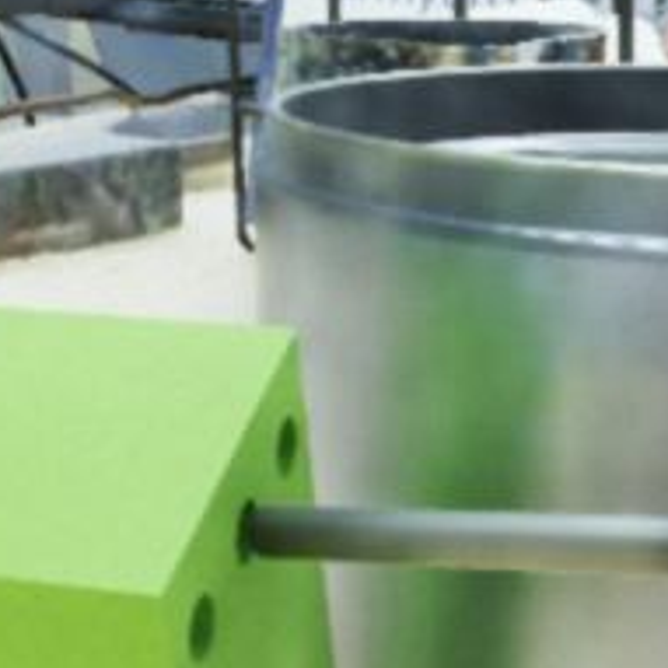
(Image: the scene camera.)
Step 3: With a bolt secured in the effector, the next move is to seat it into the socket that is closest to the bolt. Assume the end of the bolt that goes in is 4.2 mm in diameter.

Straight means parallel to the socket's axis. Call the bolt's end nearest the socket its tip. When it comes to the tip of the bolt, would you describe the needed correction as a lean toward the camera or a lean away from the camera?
Toward

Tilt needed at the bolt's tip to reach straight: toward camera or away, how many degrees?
Toward, 13°

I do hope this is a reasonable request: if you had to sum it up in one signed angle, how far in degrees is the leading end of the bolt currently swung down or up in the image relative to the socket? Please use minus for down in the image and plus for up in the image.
-4°

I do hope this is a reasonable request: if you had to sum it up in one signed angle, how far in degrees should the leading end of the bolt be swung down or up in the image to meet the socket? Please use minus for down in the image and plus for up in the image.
+4°
